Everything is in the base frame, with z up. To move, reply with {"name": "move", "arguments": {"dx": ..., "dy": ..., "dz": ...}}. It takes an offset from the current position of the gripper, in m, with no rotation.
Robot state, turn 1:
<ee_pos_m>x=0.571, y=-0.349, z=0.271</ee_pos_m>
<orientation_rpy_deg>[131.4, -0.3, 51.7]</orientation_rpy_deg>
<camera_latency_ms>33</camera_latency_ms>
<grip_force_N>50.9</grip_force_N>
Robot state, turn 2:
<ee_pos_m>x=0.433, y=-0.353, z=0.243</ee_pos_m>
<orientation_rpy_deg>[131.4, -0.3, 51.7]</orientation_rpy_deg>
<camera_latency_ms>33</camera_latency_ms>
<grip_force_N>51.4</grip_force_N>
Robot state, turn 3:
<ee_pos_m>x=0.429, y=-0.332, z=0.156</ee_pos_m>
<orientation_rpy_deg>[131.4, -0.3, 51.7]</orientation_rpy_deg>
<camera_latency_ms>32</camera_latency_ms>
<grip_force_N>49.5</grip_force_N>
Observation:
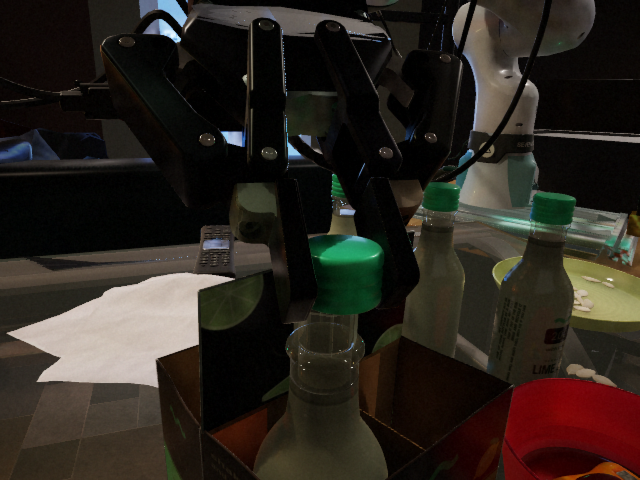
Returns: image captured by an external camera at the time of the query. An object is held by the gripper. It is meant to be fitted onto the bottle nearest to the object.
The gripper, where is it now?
x=0.429, y=-0.332, z=0.156
